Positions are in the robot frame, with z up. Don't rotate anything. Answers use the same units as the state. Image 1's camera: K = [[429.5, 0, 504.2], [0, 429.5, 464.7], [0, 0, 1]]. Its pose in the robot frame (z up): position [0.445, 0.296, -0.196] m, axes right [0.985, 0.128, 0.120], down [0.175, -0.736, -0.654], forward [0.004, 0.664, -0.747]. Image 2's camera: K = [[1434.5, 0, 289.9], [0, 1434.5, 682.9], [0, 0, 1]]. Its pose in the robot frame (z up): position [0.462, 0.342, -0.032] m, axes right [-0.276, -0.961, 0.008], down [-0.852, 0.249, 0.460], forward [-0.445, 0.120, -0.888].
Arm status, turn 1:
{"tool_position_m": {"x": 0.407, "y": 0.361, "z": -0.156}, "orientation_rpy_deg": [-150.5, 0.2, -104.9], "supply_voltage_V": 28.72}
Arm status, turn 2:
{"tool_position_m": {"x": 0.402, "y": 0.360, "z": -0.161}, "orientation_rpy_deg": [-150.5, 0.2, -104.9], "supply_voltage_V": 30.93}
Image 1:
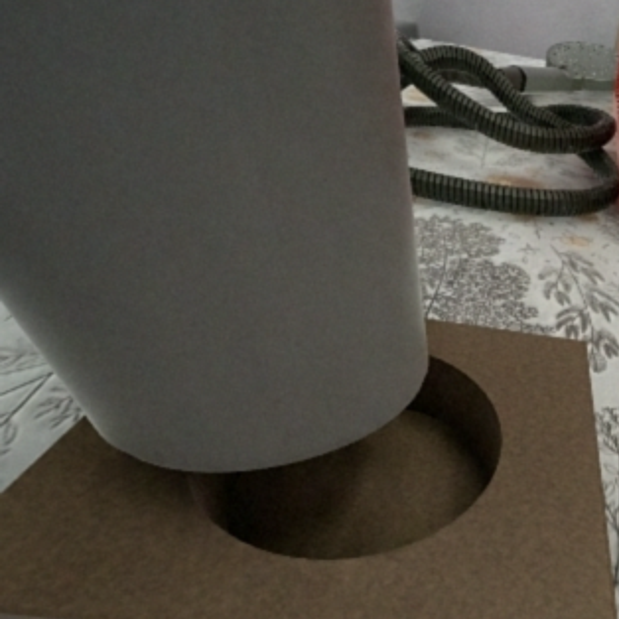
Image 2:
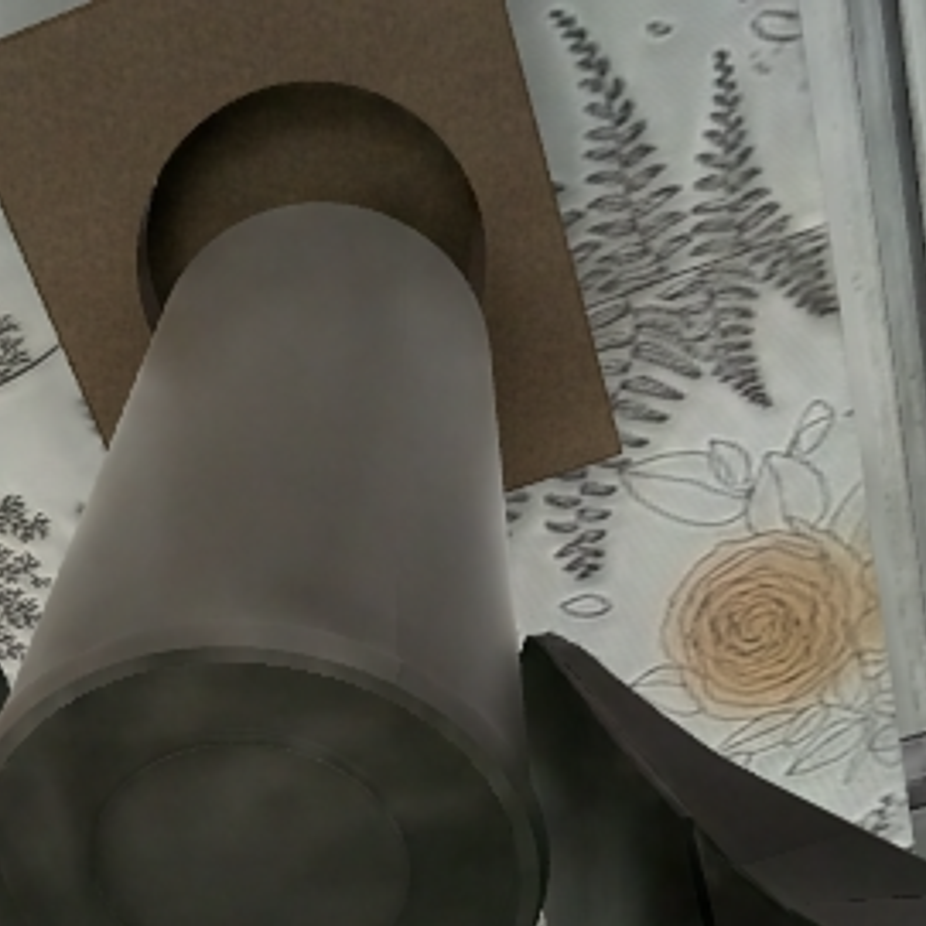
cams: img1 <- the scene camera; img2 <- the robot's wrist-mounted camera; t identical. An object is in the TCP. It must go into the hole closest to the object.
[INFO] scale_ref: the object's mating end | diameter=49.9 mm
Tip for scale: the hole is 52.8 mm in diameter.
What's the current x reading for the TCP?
0.402 m
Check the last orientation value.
[-150.5, 0.2, -104.9]
